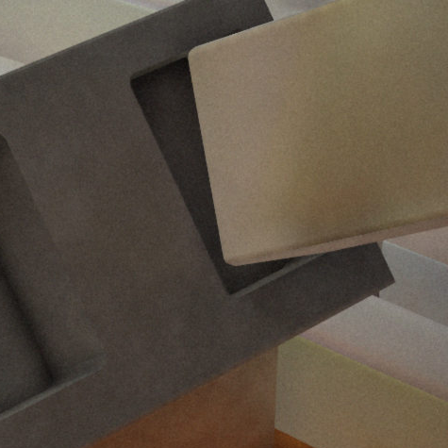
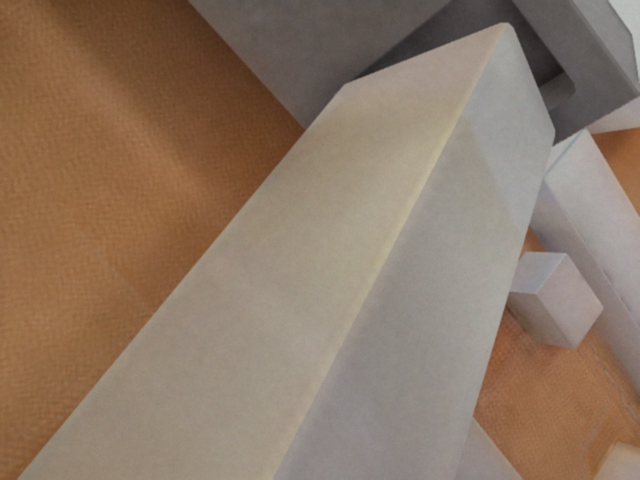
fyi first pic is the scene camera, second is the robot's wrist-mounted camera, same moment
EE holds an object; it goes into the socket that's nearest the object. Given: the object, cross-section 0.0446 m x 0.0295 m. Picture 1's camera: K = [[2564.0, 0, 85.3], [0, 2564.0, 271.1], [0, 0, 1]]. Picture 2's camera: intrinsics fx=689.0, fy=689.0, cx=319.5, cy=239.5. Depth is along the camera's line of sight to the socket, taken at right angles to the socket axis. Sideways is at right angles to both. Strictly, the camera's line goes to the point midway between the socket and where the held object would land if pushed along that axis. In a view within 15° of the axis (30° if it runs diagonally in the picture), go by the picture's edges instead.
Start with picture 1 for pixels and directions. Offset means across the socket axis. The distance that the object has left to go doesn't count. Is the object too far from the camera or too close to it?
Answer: Too far from the camera, by 0.8 mm.
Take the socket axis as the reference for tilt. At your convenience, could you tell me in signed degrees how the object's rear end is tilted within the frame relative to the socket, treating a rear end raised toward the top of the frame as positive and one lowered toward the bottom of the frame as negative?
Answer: -6°
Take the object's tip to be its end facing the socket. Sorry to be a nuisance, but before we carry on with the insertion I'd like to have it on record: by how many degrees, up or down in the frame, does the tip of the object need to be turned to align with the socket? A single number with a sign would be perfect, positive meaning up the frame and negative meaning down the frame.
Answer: -6°
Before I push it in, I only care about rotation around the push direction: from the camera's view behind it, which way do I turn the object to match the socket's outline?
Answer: Counterclockwise
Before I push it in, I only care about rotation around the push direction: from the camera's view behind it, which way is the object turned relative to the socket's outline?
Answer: Clockwise
